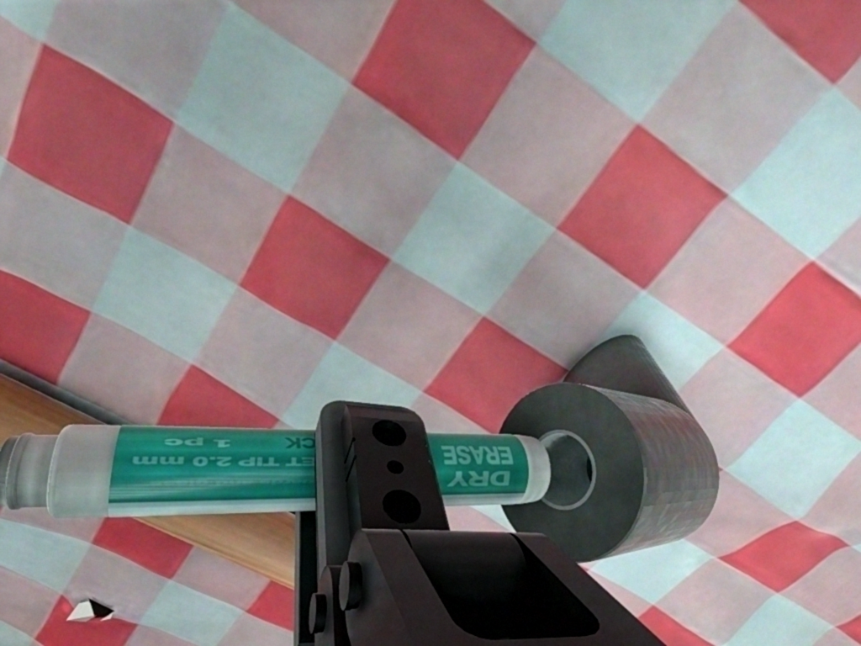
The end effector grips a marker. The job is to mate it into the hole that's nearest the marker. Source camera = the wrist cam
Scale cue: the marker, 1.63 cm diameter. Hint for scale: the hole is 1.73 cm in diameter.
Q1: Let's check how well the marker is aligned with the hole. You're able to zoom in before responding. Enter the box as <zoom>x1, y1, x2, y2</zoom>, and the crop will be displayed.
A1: <zoom>380, 386, 640, 646</zoom>
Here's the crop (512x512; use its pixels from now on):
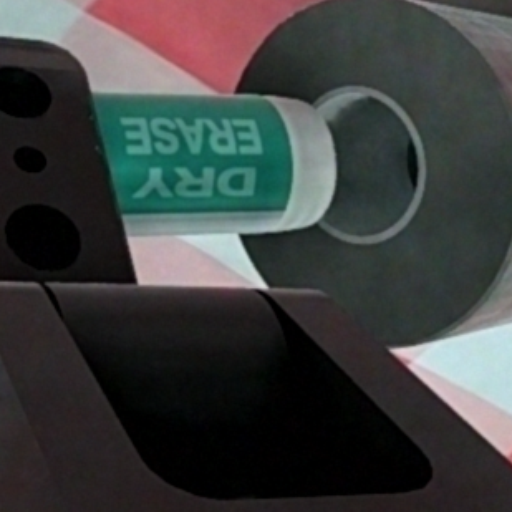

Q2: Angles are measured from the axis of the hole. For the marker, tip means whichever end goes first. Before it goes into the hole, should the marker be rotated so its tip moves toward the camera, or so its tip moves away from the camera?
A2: It should be rotated so its tip moves away from the camera.

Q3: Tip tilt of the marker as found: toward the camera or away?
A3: As found, the tip is tilted 22° toward the camera.

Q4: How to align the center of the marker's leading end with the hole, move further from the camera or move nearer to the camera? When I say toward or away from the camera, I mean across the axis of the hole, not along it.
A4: nearer

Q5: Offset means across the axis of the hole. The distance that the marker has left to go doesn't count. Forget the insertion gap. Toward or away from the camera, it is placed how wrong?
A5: Too far away from the camera

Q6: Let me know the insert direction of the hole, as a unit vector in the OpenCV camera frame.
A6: [0.70, 0.18, 0.69]

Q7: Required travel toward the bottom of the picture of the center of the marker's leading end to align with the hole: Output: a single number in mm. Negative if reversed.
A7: +0.2

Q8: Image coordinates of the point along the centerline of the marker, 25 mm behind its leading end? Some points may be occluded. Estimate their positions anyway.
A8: [123, 163]

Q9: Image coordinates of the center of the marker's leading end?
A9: [304, 162]

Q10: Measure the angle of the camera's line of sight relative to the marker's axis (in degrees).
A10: 56°

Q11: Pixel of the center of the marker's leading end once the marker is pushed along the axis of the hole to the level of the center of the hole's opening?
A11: [324, 162]

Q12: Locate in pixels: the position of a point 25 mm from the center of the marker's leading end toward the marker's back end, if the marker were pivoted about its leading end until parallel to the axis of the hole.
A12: [173, 163]

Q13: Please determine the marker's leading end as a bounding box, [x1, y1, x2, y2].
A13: [271, 99, 341, 227]
